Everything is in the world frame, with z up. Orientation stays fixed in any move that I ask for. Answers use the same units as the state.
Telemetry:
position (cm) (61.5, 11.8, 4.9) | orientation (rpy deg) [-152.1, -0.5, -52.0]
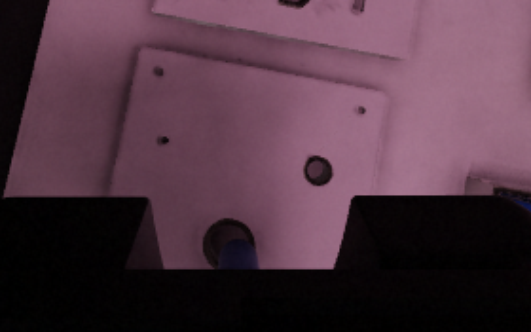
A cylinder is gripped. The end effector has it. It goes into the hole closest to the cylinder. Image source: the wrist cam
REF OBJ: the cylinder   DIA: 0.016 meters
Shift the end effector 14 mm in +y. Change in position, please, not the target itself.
(0.0, 1.4, 0.0)
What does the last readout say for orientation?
[-152.1, -0.5, -52.0]
